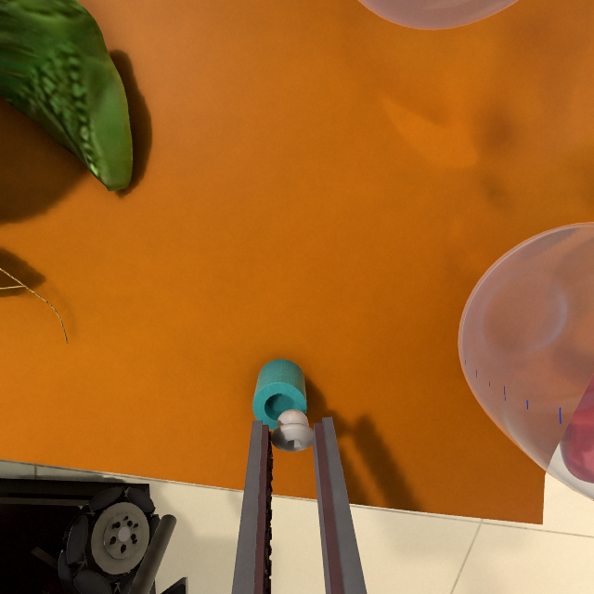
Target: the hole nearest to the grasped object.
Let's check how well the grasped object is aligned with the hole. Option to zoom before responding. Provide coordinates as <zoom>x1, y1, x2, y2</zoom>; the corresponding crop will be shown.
<zoom>240, 350, 340, 450</zoom>
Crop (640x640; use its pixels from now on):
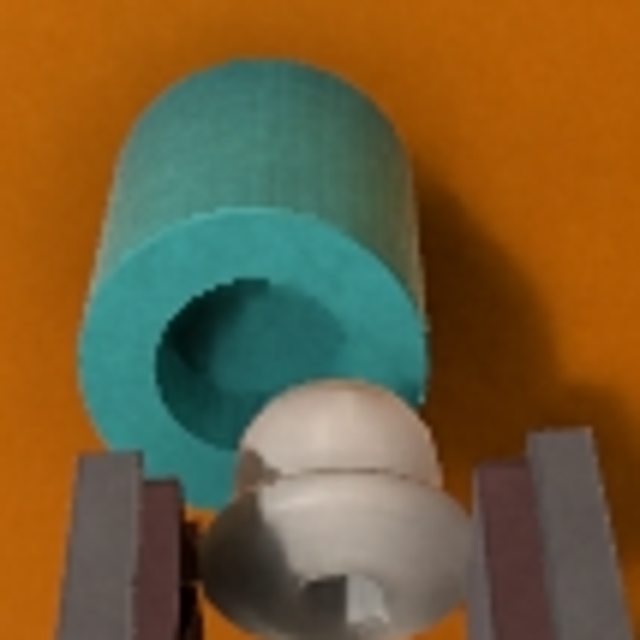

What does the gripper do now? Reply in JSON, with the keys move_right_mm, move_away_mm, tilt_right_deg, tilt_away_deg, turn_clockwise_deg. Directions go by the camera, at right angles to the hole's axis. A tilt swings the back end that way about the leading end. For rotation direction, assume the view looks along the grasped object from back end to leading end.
{"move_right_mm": -5.6, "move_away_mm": 3.1, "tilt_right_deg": -2, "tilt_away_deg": -21, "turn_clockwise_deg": 0}
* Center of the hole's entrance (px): (253, 368)
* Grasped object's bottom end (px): (335, 425)
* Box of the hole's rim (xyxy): [154, 280, 352, 453]
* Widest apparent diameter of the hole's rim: 198 px
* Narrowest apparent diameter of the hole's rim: 172 px
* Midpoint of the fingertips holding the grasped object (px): (338, 544)
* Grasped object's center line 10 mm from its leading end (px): (339, 574)
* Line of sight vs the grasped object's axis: 57.2°
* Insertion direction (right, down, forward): [-0.02, -0.23, 0.97]
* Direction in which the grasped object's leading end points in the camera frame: [-0.04, -0.57, 0.82]

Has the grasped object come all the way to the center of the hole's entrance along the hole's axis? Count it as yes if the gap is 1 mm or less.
No
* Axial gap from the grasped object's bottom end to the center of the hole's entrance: 10.6 mm
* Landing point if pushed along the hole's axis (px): (333, 330)
